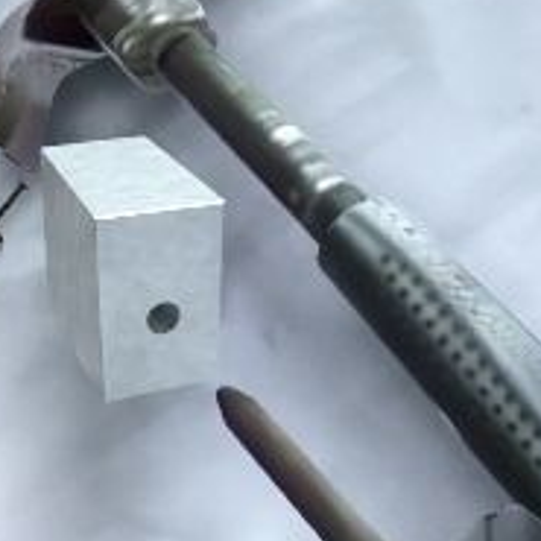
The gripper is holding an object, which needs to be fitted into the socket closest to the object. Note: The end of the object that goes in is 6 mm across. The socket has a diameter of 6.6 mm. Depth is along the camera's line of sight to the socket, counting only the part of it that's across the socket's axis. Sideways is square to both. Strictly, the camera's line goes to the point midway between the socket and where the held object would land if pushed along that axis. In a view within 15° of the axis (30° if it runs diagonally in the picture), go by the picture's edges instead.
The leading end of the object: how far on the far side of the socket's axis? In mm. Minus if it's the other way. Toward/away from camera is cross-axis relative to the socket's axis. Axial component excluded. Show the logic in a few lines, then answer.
Leading end at (223, 393), socket at (163, 318)
Gap along the axis ≈ 32.7 mm
Pushed straight in, it lands at (154, 303)
Its miss has a component of 17.1 px closer to the camera
Scale that way ≈ 4.51 px/mm
Offset = 17.1 / 4.51 = 3.8 mm
Final answer: -3.8

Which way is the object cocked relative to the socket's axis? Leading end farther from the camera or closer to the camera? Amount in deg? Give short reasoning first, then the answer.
Leading end at (223, 393)
30 mm back along its center line: (331, 517)
If it were straight, that would be at (316, 510)
The difference has a component of 15.6 px farther from the camera
At about 4.89 px/mm, that's 15.6 / 4.89 = 3.2 mm
Its tail end leans asin(3.2 / 30) = 6° that way, so its leading end points closer to the camera
Final answer: Closer, 6 deg
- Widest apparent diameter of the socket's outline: 35 px
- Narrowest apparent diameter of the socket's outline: 29 px
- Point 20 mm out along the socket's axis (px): (203, 369)
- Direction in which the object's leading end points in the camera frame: [-0.55, -0.57, 0.61]
